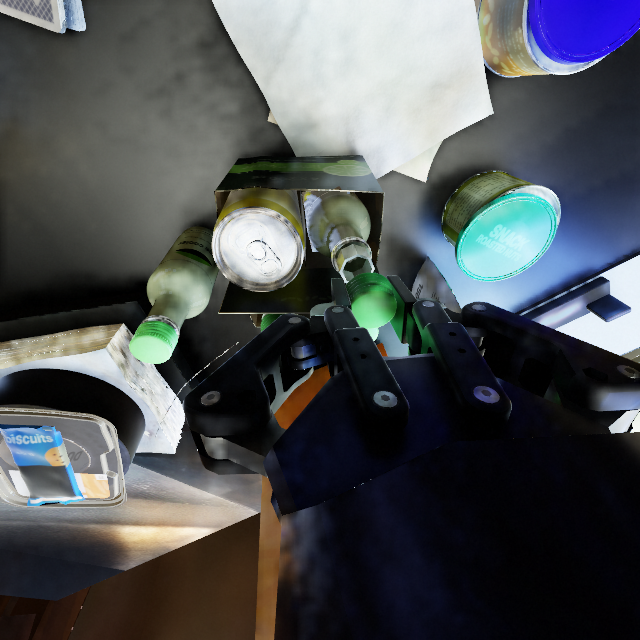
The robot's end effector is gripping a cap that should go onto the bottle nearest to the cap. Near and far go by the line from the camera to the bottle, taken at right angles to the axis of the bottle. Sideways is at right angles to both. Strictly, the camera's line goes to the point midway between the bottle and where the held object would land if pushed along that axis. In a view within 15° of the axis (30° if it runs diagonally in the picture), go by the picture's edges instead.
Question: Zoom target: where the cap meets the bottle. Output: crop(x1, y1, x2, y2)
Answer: crop(300, 230, 400, 330)
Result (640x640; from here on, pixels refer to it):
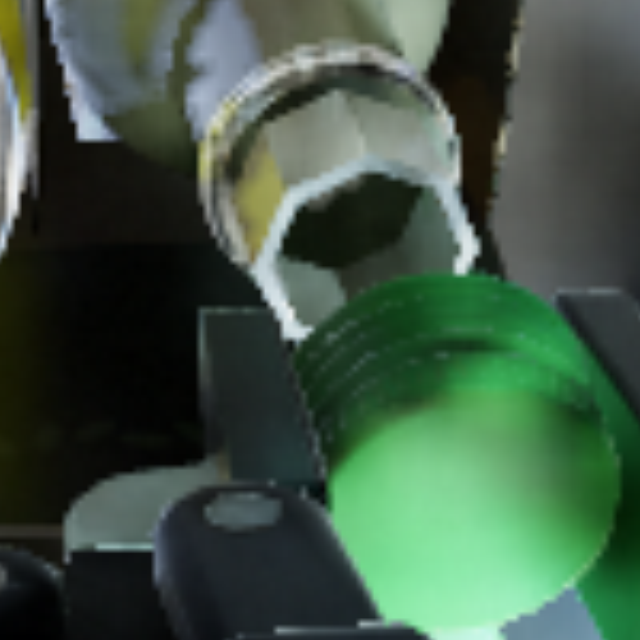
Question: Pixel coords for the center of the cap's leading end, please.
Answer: [425, 391]
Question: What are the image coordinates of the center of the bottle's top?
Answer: [365, 261]
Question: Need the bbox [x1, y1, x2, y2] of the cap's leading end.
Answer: [273, 261, 577, 509]
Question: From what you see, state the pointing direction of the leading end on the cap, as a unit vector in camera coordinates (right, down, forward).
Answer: [-0.05, -0.66, 0.75]
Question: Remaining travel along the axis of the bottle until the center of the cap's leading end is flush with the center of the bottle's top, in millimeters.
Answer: 19.3 mm
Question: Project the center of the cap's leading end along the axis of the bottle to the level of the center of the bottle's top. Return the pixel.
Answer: [378, 280]
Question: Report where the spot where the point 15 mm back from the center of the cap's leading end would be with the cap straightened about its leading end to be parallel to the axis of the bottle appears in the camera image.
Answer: [468, 494]
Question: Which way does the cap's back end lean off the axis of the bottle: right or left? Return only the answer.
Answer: left
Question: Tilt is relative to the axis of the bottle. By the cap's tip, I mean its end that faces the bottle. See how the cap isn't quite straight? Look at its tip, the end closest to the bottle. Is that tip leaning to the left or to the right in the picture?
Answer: Right
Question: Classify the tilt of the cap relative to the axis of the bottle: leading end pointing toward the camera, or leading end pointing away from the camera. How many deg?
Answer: toward, 2.5°
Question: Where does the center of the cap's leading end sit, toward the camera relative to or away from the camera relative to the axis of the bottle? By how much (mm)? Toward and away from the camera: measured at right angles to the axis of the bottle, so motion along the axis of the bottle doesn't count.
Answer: away, 2.4 mm
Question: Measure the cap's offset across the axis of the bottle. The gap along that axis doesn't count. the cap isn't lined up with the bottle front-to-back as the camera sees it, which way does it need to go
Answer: forward, toward the camera
